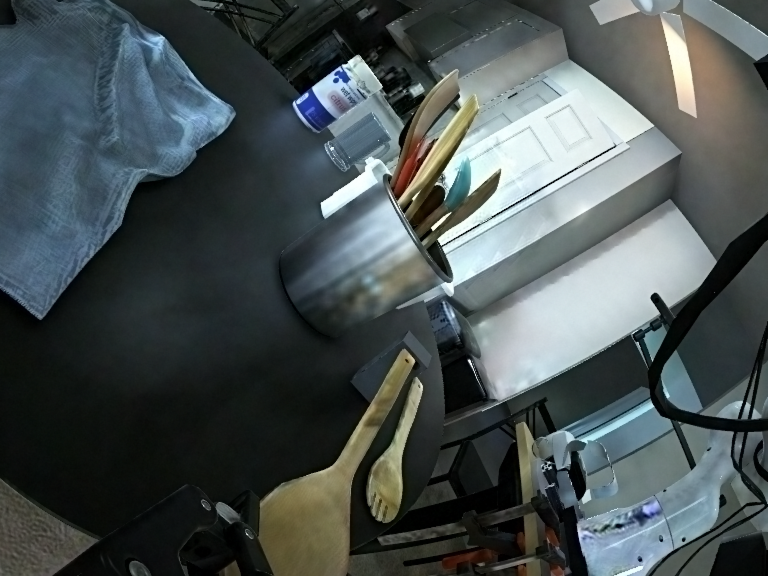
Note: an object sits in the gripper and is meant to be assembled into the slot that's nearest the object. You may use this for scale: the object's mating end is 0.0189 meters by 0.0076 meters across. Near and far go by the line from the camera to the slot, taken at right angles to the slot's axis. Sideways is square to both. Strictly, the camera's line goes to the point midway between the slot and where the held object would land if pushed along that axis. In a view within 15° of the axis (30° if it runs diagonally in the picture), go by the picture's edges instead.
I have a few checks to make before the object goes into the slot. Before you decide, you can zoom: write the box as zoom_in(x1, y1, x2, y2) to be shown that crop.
zoom_in(370, 300, 470, 400)
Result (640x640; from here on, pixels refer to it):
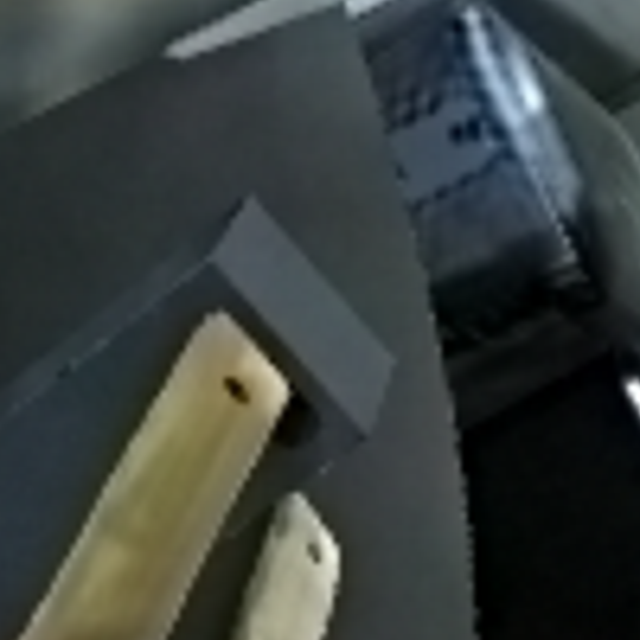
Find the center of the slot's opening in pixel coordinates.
(271, 399)
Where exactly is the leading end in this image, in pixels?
(244, 357)
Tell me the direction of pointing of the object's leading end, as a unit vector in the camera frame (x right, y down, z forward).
[0.25, -0.18, 0.95]
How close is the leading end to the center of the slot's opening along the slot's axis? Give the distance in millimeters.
Hard to tell from this far: probably 6 to 47 mm. A closer look would help.
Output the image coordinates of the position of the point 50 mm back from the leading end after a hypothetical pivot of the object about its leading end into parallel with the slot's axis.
(179, 482)
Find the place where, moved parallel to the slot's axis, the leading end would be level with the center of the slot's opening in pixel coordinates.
(260, 327)
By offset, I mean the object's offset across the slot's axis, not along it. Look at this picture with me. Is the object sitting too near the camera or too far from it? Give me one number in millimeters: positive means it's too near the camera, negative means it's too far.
+11.3 mm
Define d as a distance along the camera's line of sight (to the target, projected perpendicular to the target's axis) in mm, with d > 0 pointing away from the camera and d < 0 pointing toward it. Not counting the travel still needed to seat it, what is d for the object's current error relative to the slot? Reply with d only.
-11.3
